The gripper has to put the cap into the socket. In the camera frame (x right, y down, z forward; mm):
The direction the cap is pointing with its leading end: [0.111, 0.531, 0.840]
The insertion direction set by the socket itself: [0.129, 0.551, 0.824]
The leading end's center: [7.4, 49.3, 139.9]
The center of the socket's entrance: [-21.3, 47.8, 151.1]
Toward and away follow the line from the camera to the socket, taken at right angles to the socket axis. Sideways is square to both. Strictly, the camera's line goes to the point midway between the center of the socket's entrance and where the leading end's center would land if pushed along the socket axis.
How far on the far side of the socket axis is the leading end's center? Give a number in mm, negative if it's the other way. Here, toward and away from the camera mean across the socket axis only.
-22
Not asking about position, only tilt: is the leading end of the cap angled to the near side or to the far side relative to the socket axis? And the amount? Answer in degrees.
Far side, 1.8 deg
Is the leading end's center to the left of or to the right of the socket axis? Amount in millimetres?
Right, 21 mm
